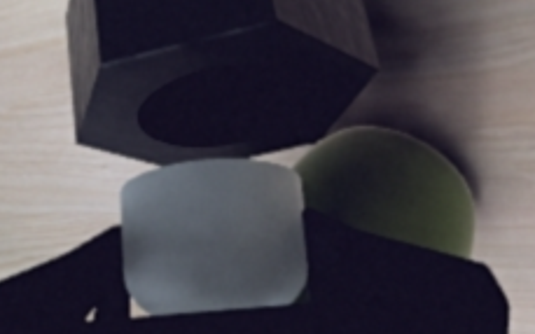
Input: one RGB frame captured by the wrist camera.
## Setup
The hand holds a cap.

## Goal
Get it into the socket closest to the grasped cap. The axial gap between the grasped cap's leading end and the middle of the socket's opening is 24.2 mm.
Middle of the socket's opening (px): (223, 109)
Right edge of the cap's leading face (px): (300, 181)
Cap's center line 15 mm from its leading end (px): (214, 249)
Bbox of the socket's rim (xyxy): [137, 65, 308, 147]
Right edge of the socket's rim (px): (308, 96)
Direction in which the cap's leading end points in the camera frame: [-0.06, -0.93, 0.36]
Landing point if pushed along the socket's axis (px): (196, 100)
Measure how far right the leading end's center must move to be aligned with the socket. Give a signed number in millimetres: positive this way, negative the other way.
+6.3
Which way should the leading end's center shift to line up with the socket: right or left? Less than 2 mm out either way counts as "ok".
Right
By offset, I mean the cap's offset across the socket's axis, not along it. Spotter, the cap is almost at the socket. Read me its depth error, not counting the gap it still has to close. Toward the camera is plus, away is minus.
+7.8 mm
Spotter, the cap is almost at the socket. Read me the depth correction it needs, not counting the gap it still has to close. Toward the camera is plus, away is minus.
-7.8 mm
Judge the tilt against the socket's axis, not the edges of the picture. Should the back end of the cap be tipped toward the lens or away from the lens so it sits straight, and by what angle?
Toward the lens, 3.6°
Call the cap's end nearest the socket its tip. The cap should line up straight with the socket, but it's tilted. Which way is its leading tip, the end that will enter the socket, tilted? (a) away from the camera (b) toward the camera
b
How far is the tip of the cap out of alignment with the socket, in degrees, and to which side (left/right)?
4.9 degrees, right
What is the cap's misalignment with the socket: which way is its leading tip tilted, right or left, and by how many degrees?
Right, 4.9 degrees
